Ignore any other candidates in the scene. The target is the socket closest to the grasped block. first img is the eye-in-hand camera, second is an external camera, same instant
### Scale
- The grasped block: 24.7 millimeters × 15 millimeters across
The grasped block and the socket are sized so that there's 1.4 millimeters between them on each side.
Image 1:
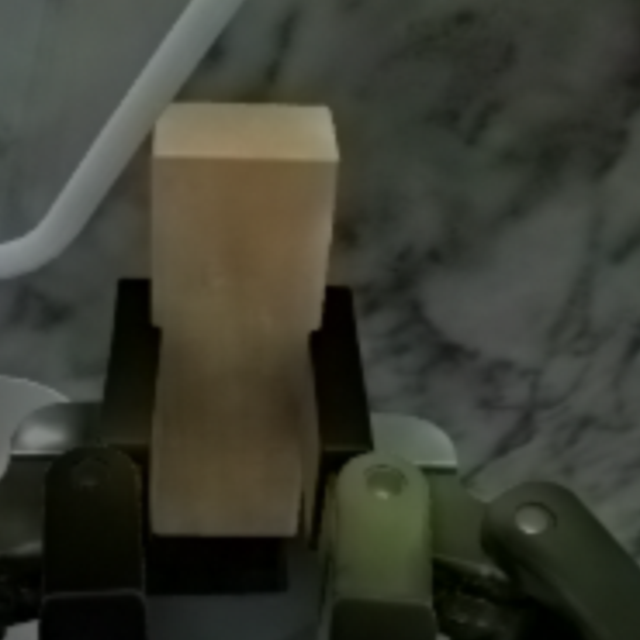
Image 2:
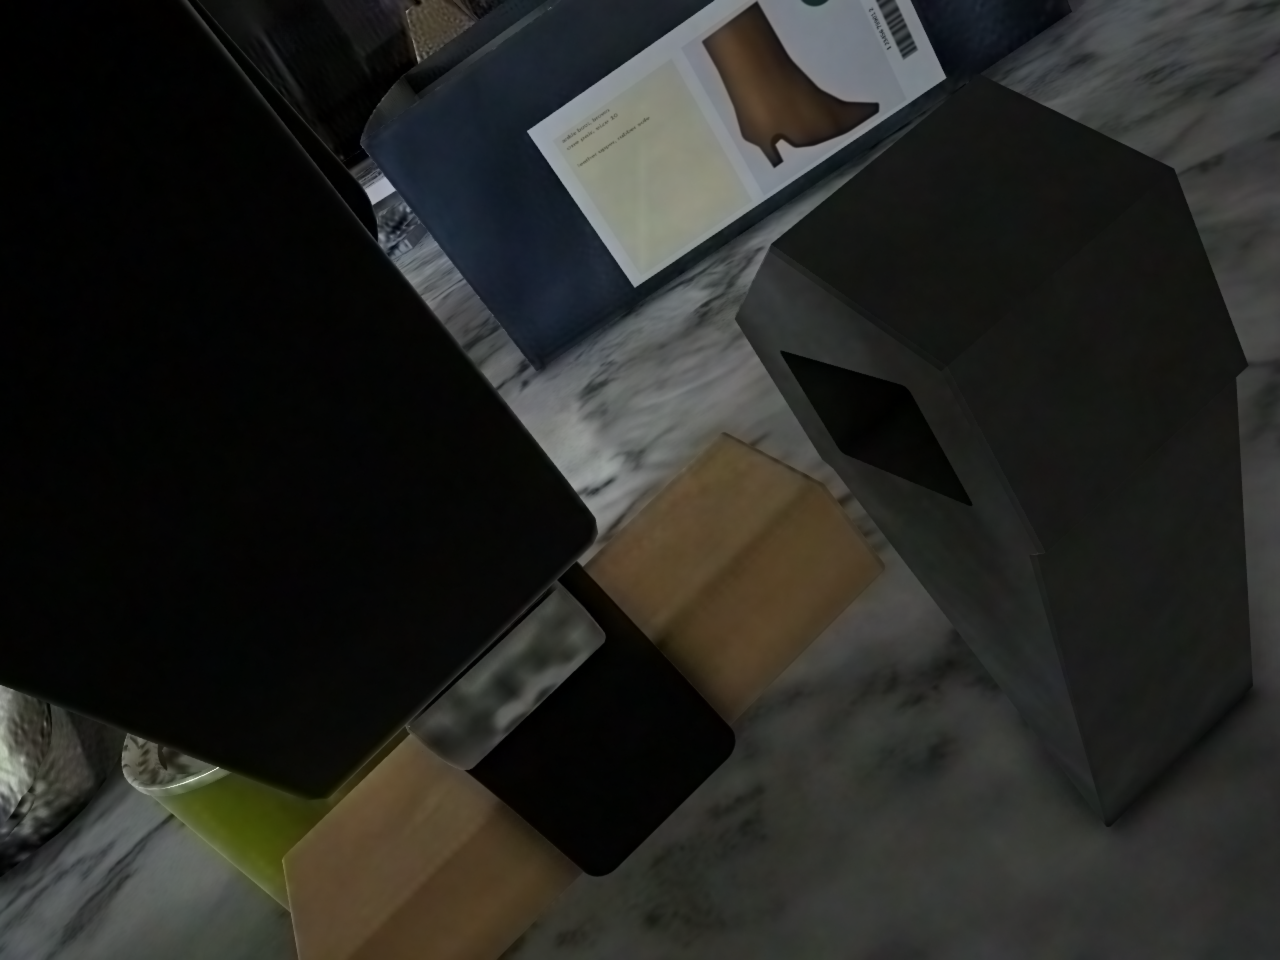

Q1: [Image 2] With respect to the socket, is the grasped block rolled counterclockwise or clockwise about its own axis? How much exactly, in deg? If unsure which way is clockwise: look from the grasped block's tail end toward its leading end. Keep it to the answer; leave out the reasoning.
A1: Clockwise, 1°
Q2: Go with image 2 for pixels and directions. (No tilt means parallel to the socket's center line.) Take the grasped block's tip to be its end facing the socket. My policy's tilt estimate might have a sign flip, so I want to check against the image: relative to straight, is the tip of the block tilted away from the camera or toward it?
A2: The tip is tilted toward the camera.
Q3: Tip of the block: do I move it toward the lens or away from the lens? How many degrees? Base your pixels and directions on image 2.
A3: Away from the lens, 3°
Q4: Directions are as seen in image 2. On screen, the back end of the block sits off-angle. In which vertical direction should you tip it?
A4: Up
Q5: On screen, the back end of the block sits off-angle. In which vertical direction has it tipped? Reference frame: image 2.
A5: Down
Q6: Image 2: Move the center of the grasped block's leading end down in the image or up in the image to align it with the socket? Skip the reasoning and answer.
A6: Up
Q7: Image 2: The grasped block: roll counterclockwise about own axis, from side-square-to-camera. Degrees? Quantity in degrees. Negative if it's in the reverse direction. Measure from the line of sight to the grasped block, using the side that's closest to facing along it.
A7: -34
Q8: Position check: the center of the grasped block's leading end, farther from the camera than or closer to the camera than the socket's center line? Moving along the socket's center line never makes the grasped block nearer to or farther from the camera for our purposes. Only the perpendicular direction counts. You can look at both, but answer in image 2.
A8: Farther
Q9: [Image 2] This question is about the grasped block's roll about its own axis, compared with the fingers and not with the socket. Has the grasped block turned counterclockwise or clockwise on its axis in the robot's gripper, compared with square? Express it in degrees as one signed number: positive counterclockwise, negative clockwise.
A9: 1
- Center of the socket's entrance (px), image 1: (210, 554)
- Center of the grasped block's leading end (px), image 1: (224, 505)
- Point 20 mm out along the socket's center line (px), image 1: (211, 486)
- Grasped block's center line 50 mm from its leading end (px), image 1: (236, 278)
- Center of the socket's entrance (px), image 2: (870, 423)
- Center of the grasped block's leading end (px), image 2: (801, 494)
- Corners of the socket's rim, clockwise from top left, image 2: (778, 349), (907, 386), (975, 508), (841, 452)
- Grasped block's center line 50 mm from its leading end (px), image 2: (500, 790)
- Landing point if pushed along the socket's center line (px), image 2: (868, 436)
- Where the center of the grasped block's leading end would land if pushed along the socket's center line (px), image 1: (223, 541)
